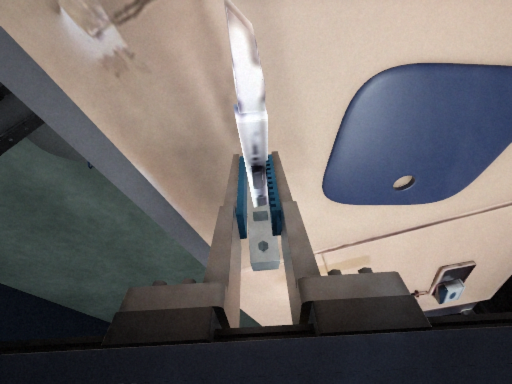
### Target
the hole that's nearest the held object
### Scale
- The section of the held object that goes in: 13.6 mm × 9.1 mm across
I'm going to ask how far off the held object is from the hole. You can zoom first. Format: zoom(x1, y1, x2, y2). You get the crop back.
zoom(210, 160, 310, 260)
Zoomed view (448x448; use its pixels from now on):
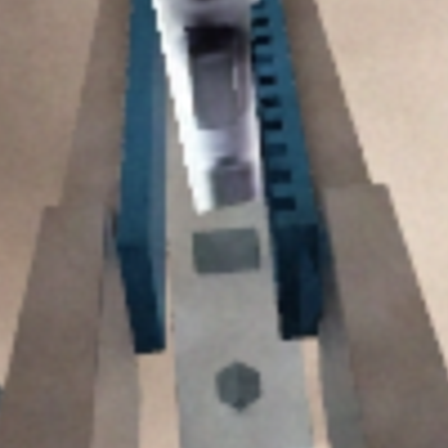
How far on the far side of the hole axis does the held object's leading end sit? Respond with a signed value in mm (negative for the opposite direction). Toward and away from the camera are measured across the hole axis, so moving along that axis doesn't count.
0.7
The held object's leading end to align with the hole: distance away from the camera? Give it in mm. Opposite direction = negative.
-0.7
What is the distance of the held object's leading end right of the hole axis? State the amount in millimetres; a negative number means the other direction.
0.7
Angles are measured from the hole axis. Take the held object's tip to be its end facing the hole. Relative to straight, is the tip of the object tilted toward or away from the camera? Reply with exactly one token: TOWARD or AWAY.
AWAY
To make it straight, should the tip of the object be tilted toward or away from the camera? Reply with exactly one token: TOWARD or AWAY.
TOWARD
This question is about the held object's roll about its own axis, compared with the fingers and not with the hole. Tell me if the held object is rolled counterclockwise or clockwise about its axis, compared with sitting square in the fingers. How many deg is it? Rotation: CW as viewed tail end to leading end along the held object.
7° counterclockwise
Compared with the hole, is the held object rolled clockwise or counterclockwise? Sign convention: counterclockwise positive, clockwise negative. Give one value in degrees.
6
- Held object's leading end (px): (224, 188)
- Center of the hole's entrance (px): (226, 250)
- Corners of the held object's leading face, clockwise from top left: (189, 174), (252, 162), (261, 201), (197, 214)
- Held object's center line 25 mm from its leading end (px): (221, 147)
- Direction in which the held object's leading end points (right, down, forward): [0.04, 0.34, 0.94]
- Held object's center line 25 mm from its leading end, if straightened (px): (220, 127)
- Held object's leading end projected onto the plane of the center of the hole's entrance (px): (229, 247)
